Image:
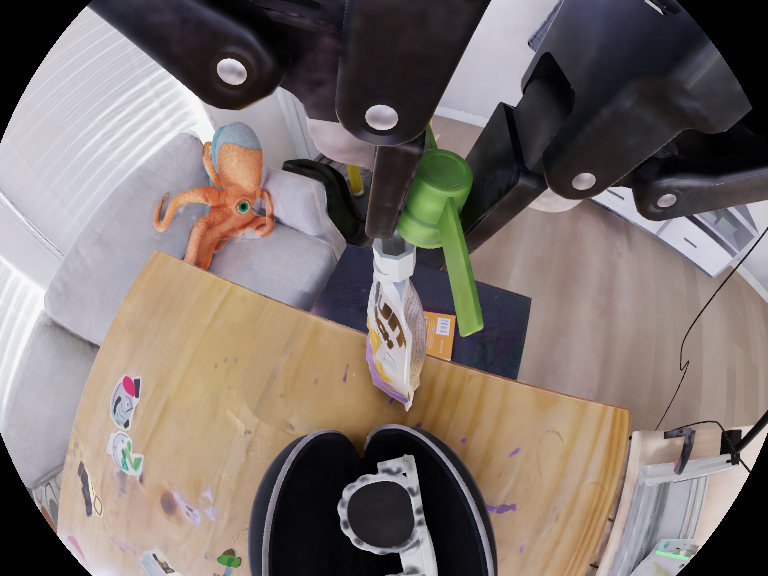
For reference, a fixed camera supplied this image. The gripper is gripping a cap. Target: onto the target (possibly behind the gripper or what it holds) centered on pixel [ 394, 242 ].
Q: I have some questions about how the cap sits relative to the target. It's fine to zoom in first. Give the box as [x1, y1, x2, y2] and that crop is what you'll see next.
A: [340, 110, 520, 290]
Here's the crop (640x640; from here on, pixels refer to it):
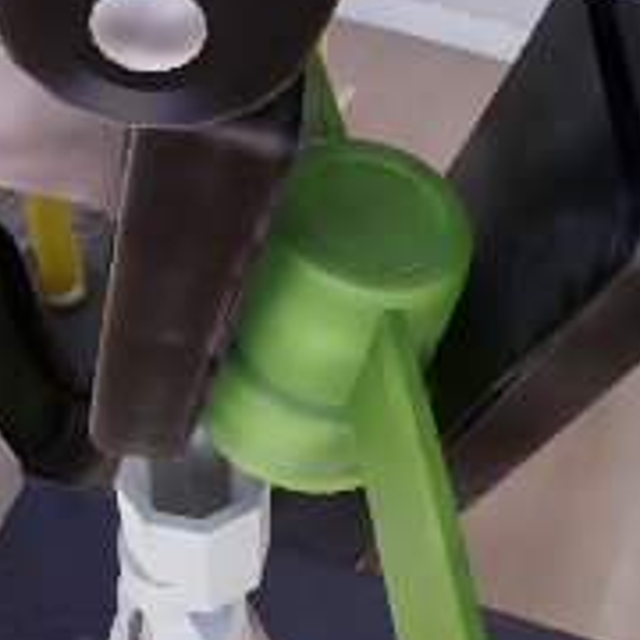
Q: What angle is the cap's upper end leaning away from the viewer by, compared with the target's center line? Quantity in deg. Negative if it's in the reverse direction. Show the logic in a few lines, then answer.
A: Leading end at (306, 386)
20 mm back along its center line: (368, 206)
If it were straight, that would be at (319, 166)
The difference has a component of 32.3 px toward the viewer
At about 9.83 px/mm, that's 32.3 / 9.83 = 3.3 mm
Its upper end leans asin(3.3 / 20) = 9° that way, so its leading end points away from the viewer
Answer: -9
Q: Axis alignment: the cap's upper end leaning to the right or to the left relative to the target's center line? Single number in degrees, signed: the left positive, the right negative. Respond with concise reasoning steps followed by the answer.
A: Leading end at (306, 386)
20 mm back along its center line: (368, 206)
If it were straight, that would be at (319, 166)
The difference has a component of 46.0 px to the right
At about 16.89 px/mm, that's 46.0 / 16.89 = 2.7 mm
Its upper end leans asin(2.7 / 20) = 8° that way, so its leading end points to the left
Answer: -8
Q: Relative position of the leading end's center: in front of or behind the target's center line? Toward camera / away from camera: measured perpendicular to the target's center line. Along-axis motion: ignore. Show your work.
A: Leading end at (306, 386), target at (193, 469)
Gap along the axis ≈ 7.8 mm
Pushed straight on, it lands at (301, 451)
Its miss has a component of 19.2 px away from the viewer
Scale that way ≈ 9.79 px/mm
Offset = 19.2 / 9.79 = 2.0 mm
Answer: behind
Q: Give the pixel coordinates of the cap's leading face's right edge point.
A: (423, 398)
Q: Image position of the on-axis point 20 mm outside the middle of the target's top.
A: (181, 281)
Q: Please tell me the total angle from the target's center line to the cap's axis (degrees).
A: 12
